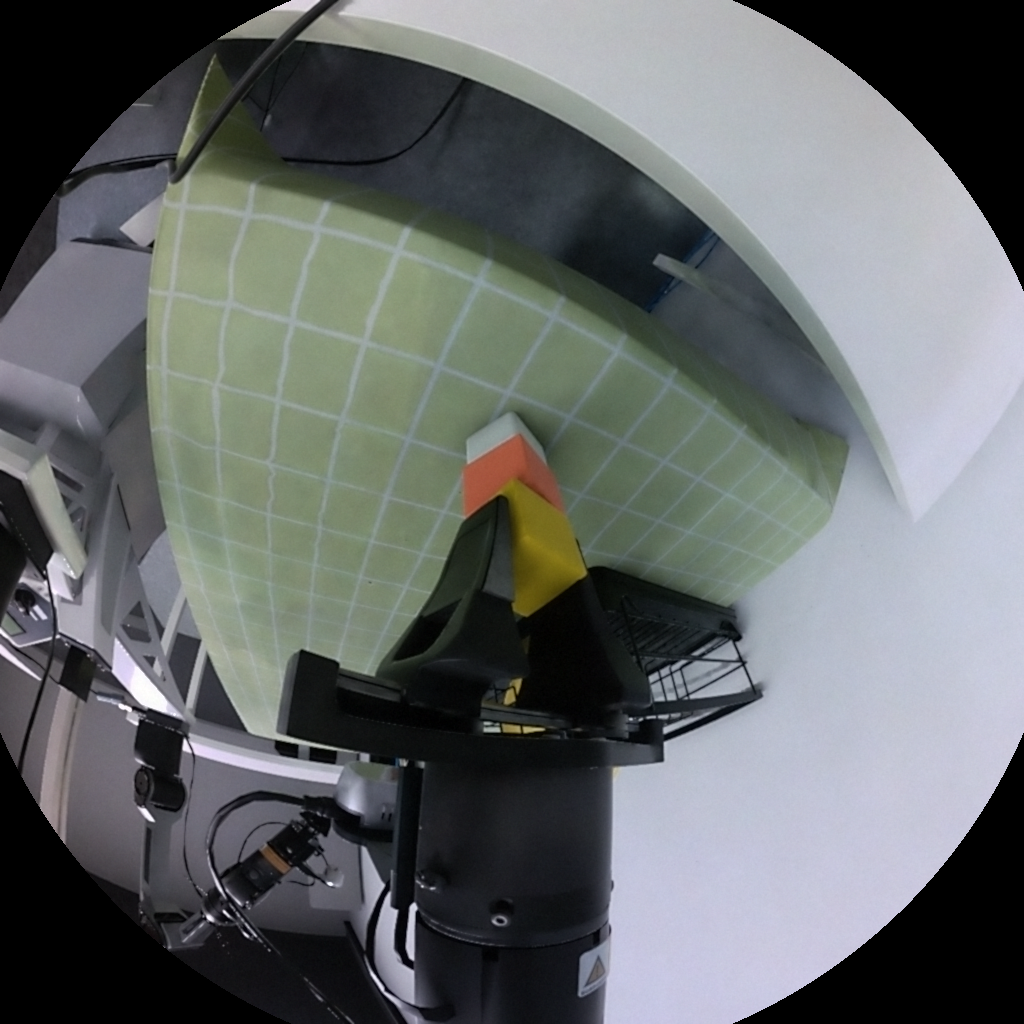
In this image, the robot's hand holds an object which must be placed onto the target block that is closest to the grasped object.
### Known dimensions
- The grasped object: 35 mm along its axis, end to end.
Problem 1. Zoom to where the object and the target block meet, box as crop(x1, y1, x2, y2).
crop(400, 420, 640, 660)
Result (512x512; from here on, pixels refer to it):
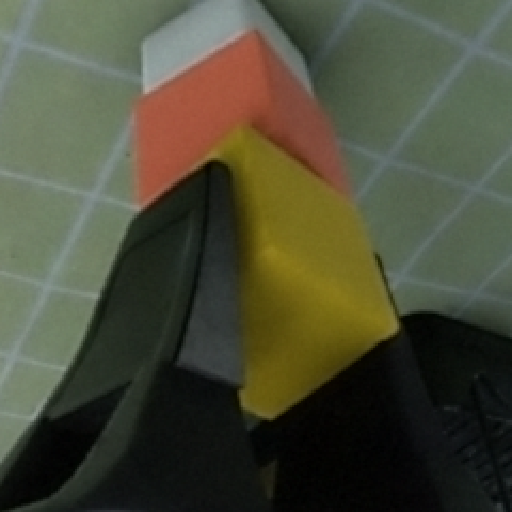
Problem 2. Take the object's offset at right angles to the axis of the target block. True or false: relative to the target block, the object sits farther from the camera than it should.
False
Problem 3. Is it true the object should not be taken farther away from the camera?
No
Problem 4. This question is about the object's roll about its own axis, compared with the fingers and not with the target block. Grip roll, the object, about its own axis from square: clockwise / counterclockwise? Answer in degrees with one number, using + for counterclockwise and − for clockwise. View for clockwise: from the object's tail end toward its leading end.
-5
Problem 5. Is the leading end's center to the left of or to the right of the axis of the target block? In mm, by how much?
1.6 mm left
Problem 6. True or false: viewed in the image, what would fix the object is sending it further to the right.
True
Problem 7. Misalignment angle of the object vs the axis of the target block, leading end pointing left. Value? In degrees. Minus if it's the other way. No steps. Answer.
+1
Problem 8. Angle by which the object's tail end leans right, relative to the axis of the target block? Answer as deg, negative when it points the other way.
+1
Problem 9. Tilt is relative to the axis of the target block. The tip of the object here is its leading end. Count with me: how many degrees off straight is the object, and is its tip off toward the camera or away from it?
6 degrees, away from the camera.
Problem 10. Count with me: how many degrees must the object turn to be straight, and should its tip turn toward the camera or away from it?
6 degrees, toward the camera.
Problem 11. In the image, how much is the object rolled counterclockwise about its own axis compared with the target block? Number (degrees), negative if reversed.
+12
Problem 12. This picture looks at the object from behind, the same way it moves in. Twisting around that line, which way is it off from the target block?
Counterclockwise.
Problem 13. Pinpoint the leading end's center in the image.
(244, 216)
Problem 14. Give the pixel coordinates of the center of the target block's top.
(252, 215)
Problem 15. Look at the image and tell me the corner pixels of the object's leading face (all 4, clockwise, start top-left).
(127, 226), (241, 119), (358, 205), (247, 296)
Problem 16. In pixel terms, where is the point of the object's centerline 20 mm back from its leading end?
(258, 285)
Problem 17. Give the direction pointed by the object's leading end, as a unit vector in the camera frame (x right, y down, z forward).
[-0.13, -0.63, 0.76]
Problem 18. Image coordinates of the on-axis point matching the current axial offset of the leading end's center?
(254, 226)
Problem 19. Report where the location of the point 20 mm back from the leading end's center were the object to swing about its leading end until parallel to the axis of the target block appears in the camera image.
(257, 292)
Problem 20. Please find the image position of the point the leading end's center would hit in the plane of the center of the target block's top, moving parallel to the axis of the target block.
(242, 204)
